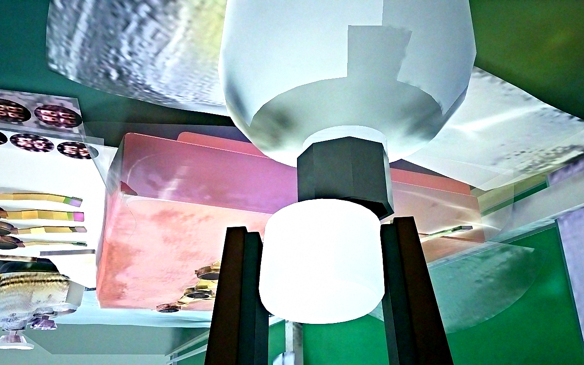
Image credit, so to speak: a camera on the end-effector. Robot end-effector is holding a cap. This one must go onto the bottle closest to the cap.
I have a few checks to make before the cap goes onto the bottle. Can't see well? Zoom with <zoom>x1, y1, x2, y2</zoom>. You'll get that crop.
<zoom>190, 80, 470, 360</zoom>
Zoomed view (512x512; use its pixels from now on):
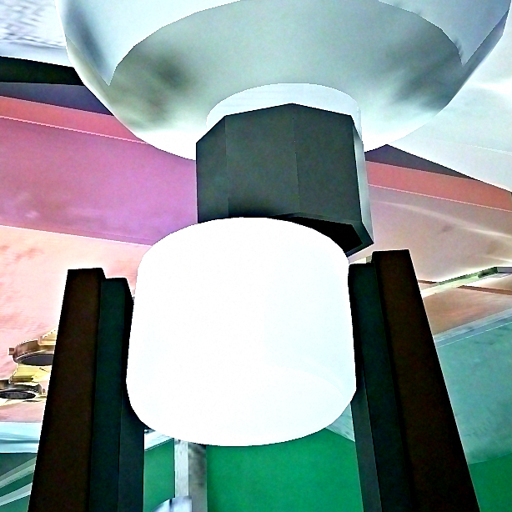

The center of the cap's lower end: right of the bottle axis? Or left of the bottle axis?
Left

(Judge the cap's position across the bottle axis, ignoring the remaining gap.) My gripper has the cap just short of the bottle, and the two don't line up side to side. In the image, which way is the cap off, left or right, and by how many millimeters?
Left, 6.2 mm

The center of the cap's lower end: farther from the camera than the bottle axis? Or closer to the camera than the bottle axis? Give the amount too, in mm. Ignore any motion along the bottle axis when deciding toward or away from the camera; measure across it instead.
Farther, 0.5 mm

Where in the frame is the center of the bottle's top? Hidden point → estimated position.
(287, 243)

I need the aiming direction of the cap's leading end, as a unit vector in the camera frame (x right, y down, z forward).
[0.00, -0.81, 0.59]

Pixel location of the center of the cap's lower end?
(242, 276)

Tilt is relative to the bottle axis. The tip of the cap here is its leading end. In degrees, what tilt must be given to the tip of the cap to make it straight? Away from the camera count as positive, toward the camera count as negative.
-14°

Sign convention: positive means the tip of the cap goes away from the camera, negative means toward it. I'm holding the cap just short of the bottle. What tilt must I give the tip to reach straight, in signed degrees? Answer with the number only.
-14

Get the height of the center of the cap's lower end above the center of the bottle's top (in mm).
4.1 mm

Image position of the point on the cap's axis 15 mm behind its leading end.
(246, 382)

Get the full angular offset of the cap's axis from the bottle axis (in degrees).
14°
